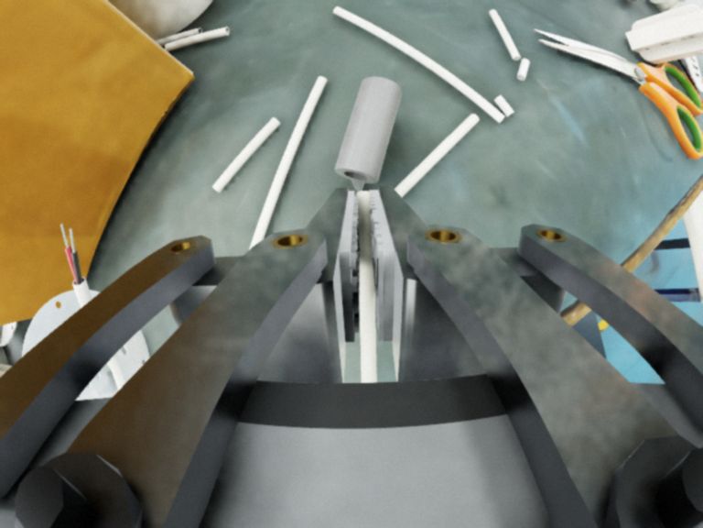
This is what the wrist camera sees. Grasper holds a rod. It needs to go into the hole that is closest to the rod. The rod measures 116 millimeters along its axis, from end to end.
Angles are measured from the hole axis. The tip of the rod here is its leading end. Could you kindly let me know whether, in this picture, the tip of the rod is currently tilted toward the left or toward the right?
The tip is tilted toward the left.
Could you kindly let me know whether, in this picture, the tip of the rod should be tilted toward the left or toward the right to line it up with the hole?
The tip should be tilted toward the right.
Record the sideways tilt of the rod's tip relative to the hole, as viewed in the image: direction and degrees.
Left, 16°
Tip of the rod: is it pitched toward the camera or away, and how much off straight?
Away, 10°
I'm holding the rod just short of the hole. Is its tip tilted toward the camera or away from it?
Away from the camera.
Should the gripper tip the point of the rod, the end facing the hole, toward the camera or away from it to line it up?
Toward the camera
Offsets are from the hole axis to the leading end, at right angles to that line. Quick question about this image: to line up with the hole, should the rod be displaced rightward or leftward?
It should be displaced leftward.
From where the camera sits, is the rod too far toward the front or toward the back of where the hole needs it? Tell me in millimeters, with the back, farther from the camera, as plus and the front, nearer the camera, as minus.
-6.6 mm
